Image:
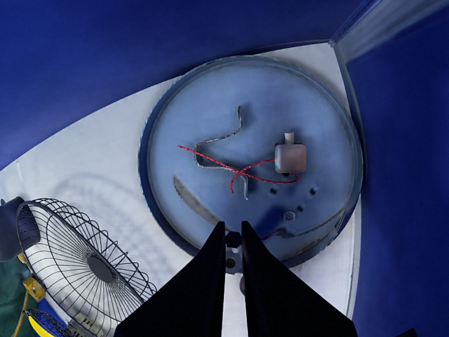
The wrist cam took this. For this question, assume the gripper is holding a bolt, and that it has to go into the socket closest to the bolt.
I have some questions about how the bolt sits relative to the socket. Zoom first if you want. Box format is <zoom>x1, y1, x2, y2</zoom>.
<zoom>190, 210, 290, 310</zoom>
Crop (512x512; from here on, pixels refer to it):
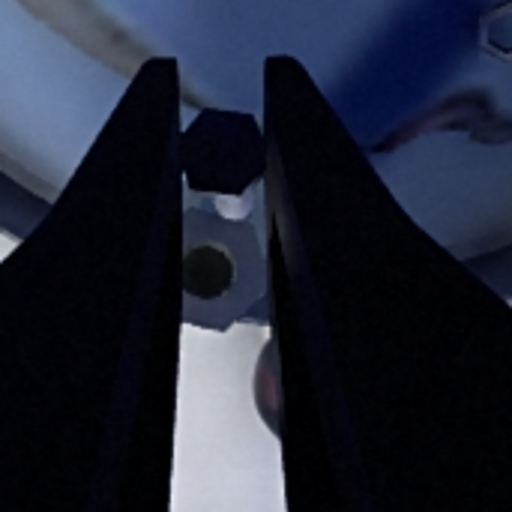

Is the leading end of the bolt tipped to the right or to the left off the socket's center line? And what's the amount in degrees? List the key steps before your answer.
Leading end at x=234, y=202
30 mm back along its center line: x=222, y=153
If it were straight, that would be at x=241, y=176
The difference has a component of 18.6 px to the left
At about 9.97 px/mm, that's 18.6 / 9.97 = 1.9 mm
Its rear end leans asin(1.9 / 30) = 4° that way, so its leading end points to the right
Answer: right, 4°

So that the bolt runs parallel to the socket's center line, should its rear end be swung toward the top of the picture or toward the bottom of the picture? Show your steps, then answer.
Leading end at x=234, y=202
30 mm back along its center line: x=222, y=153
If it were straight, that would be at x=241, y=176
The difference has a component of 23.1 px toward the top of the picture
At about 9.71 px/mm, that's 23.1 / 9.71 = 2.4 mm
Its rear end leans asin(2.4 / 30) = 5° that way, so its leading end points toward the bottom of the picture
Answer: down

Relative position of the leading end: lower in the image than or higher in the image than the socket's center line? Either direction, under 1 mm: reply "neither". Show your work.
Leading end at x=234, y=202, socket at x=206, y=269
Gap along the axis ≈ 12.6 mm
Pushed straight in, it lands at x=232, y=209
Its miss has a component of 59.3 px toward the top of the picture
Scale that way ≈ 7.1 px/mm
Offset = 59.3 / 7.1 = 8.4 mm
Answer: higher

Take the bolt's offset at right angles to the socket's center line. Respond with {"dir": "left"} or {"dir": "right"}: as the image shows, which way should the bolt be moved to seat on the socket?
{"dir": "left"}

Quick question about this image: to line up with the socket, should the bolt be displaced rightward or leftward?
It should be displaced leftward.

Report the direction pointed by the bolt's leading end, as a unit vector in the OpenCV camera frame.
[0.09, 0.52, 0.85]

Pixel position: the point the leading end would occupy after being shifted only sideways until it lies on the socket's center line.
x=205, y=266
